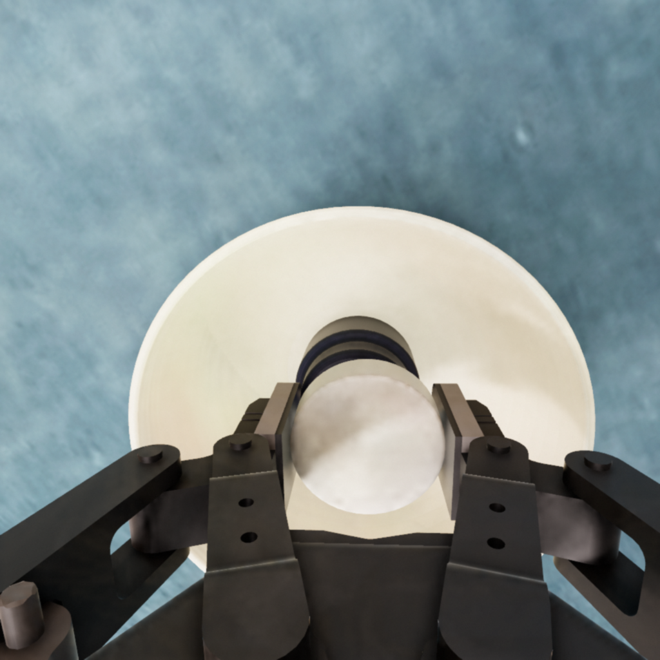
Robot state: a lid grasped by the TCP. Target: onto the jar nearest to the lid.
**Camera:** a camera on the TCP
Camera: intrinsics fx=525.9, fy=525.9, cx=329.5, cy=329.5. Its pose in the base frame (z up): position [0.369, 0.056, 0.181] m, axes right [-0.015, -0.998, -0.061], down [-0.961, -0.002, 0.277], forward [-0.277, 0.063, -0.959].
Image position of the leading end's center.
[366, 426]
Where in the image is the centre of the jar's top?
[356, 406]
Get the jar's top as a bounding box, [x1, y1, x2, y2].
[299, 352, 413, 457]
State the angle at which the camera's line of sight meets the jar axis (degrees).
24°
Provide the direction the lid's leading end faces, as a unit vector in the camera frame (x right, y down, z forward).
[0.06, -0.27, 0.96]
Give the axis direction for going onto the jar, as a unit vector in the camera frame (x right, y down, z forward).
[0.06, -0.28, 0.96]
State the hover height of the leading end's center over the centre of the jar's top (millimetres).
10 mm
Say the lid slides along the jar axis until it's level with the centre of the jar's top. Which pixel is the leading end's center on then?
[366, 411]
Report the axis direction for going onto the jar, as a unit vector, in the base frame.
[0.00, 0.00, -1.00]
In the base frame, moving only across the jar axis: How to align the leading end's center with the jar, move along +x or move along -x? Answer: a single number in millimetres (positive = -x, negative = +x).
-1
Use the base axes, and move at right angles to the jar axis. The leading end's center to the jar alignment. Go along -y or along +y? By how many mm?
+y, 3 mm
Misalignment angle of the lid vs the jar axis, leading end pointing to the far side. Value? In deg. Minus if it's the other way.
0
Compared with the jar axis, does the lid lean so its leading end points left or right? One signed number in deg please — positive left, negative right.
0
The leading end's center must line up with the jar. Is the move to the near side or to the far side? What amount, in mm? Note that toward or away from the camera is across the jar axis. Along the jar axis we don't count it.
Near side, 1 mm
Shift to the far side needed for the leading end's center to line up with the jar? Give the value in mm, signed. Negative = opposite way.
-1
